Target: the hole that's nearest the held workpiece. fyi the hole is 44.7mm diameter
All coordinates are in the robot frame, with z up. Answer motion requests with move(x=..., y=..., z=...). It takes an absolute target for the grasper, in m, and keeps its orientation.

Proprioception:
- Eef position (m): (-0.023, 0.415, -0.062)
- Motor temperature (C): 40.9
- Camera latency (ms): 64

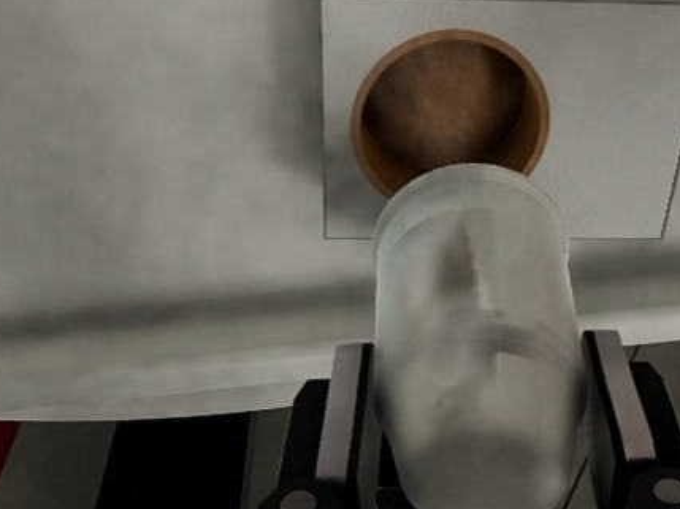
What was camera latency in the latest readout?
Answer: 64 ms
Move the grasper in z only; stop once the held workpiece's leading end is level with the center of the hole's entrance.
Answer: move(x=-0.023, y=0.415, z=-0.096)
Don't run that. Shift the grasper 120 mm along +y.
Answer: move(x=-0.023, y=0.535, z=-0.062)
